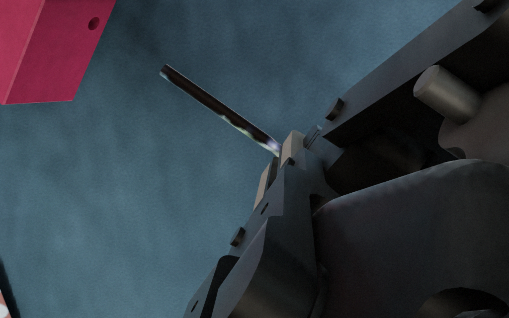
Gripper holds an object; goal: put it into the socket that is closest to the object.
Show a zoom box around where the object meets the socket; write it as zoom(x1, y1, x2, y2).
zoom(70, 0, 250, 180)
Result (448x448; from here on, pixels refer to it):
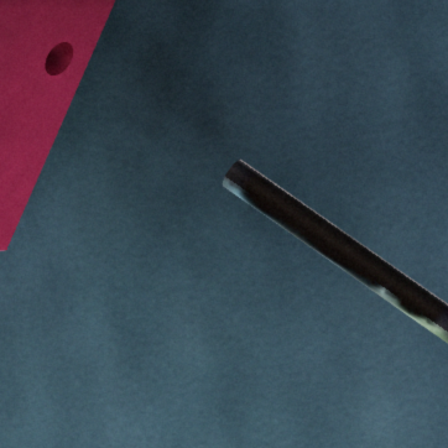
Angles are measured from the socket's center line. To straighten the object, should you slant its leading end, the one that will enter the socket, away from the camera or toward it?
away
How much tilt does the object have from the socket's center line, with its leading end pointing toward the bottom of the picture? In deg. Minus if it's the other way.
0
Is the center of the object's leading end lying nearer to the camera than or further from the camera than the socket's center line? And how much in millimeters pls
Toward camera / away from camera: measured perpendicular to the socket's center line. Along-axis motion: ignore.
further, 3 mm
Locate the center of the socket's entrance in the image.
(59, 58)
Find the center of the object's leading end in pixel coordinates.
(232, 173)
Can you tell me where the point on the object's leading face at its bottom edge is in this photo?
(223, 186)
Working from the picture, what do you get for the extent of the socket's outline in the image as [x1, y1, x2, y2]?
[45, 41, 73, 75]
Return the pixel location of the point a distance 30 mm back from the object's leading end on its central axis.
(425, 308)
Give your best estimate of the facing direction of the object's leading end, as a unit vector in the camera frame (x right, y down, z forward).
[-0.82, -0.57, 0.04]
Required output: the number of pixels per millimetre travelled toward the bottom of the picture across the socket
7.7
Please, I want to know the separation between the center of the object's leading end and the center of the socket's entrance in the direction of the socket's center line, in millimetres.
28 mm
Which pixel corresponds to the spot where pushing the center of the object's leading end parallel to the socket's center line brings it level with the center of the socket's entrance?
(75, 63)
